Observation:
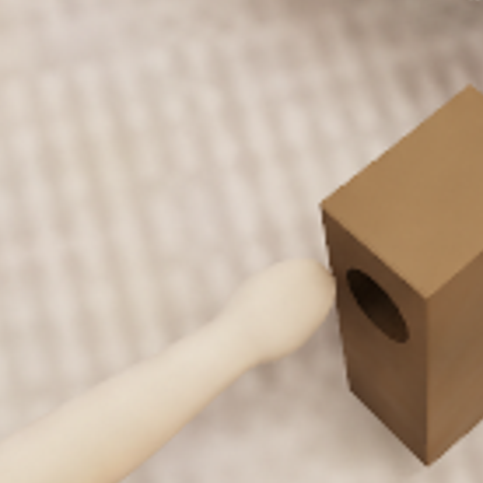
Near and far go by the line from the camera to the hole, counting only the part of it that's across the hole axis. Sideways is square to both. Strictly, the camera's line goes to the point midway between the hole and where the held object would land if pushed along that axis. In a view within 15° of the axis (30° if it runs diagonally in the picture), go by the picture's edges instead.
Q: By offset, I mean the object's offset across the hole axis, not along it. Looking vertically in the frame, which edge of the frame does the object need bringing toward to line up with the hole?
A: The bottom edge
